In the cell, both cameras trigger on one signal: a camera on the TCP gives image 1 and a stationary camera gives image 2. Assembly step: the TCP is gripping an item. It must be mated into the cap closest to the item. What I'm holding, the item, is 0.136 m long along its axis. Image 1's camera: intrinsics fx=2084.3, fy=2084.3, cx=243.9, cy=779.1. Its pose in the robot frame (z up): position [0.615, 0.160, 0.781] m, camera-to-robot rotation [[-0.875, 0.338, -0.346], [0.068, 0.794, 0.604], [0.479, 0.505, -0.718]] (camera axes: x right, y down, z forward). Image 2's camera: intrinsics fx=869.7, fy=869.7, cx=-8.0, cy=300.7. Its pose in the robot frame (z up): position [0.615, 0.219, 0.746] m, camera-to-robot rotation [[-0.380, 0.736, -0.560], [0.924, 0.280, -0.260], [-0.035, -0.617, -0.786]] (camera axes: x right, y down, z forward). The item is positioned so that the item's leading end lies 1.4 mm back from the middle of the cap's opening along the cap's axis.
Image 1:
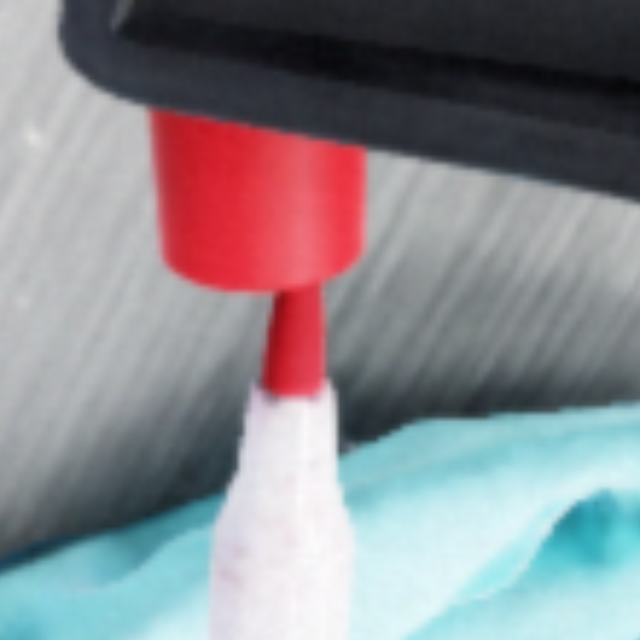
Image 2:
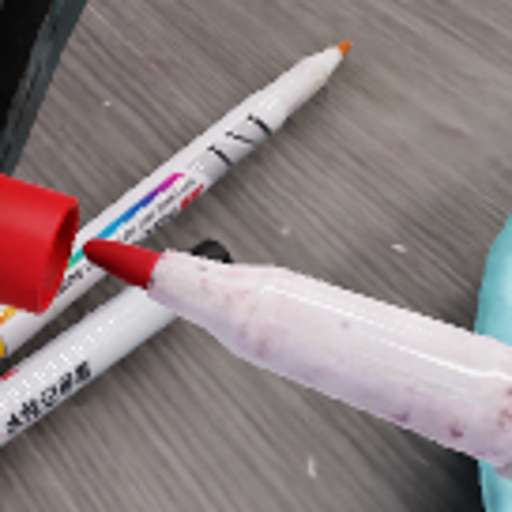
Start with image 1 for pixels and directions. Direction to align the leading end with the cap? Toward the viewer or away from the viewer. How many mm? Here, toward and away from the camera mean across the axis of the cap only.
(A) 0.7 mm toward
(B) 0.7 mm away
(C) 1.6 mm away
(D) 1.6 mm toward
D
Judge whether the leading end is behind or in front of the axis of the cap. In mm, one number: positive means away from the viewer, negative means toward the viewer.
1.6
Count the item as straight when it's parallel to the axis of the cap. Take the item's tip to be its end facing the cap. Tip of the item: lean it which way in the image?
Left
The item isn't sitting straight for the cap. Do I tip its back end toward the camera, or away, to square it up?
Away
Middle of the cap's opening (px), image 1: (262, 250)
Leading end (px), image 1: (300, 260)
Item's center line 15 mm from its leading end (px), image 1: (284, 518)
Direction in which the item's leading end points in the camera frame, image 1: [0.05, -0.85, -0.52]
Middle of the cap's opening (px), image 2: (59, 258)
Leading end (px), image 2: (83, 245)
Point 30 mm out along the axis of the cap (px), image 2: (417, 371)
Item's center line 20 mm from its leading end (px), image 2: (306, 331)
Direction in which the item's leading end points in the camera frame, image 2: [-0.86, -0.36, 0.37]
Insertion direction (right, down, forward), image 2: [-0.92, -0.31, 0.24]
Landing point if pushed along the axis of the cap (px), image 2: (69, 241)
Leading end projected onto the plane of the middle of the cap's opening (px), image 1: (299, 236)
